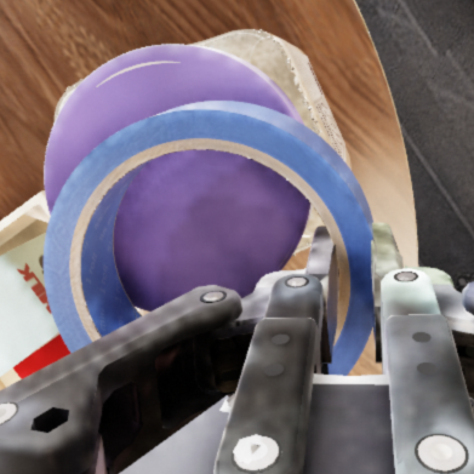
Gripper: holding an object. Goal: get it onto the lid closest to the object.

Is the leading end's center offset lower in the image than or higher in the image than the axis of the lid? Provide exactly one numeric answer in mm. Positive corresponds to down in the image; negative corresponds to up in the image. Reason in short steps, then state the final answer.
Leading end at [225, 250], lid at [174, 183]
Gap along the axis ≈ 6.9 mm
Pushed straight on, it lands at [230, 244]
Its miss has a component of 59.9 px down in the image
Scale that way ≈ 2.91 px/mm
Offset = 59.9 / 2.91 = 20.6 mm
=> +20.6
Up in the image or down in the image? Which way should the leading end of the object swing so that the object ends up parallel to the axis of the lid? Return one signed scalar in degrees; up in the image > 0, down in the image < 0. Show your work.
Leading end at [225, 250]
20 mm back along its center line: [210, 274]
If it were straight, that would be at [211, 270]
The difference has a component of 4.2 px down in the image
At about 3.32 px/mm, that's 4.2 / 3.32 = 1.3 mm
Its rear end leans asin(1.3 / 20) = 4° that way, so its leading end points up in the image
=> -4
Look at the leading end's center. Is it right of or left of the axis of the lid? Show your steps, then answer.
Leading end at [225, 250], lid at [174, 183]
Gap along the axis ≈ 6.9 mm
Pushed straight on, it lands at [230, 244]
Its miss has a component of 54.2 px right
Scale that way ≈ 2.92 px/mm
Offset = 54.2 / 2.92 = 18.6 mm
=> right
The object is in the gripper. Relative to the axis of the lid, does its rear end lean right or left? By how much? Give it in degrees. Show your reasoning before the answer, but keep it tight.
Leading end at [225, 250]
20 mm back along its center line: [210, 274]
If it were straight, that would be at [211, 270]
The difference has a component of 1.3 px left
At about 3.37 px/mm, that's 1.3 / 3.37 = 0.4 mm
Its rear end leans asin(0.4 / 20) = 1° that way, so its leading end points right
=> left, 1°
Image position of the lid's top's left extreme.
[40, 182]
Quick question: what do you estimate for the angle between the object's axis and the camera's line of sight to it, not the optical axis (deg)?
24°
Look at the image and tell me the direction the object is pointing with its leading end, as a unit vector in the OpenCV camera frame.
[0.09, -0.16, 0.98]
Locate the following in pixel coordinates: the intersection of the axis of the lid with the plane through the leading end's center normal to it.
[168, 187]
